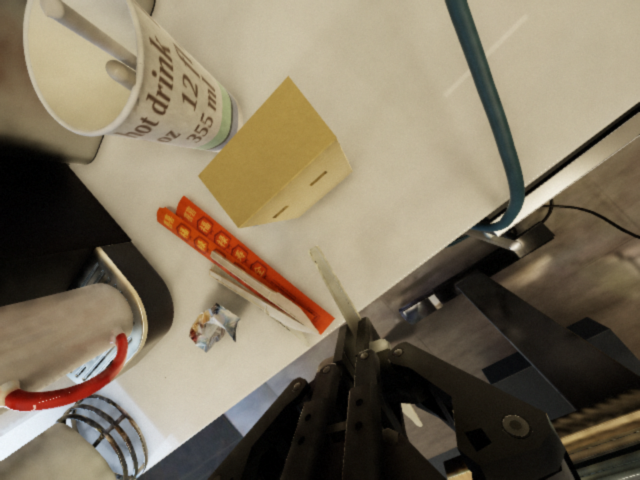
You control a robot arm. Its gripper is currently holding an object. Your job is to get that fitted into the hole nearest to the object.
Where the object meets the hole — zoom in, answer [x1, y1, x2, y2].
[240, 160, 360, 280]
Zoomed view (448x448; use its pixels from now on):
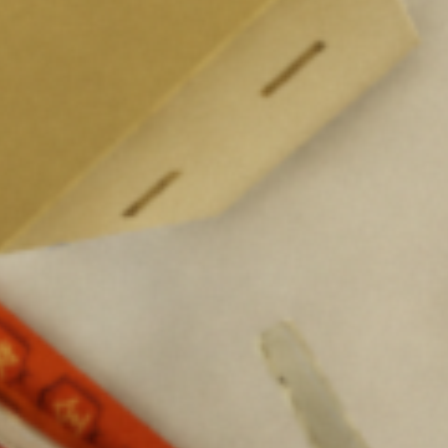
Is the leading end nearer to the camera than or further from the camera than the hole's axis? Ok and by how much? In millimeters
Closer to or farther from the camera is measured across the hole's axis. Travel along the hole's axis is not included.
Unclear from this view: probably between 6.0 mm nearer and 8.0 mm further. A closer look or another angle would help.
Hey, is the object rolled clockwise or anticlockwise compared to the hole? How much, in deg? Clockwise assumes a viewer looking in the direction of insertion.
Can't tell exactly from this view: somewhere between 15° clockwise and 20° anticlockwise. I'd look again from closer, or from another side.
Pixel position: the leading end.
(270, 328)
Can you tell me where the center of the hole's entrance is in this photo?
(151, 194)
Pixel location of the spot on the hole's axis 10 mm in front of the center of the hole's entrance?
(183, 235)
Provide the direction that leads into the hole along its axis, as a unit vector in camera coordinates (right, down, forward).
[-0.61, -0.79, 0.01]
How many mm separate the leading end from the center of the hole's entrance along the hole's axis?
34.1 mm
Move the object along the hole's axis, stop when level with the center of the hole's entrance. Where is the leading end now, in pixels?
(163, 191)
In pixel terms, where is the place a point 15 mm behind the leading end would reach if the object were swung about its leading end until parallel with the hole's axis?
(317, 388)
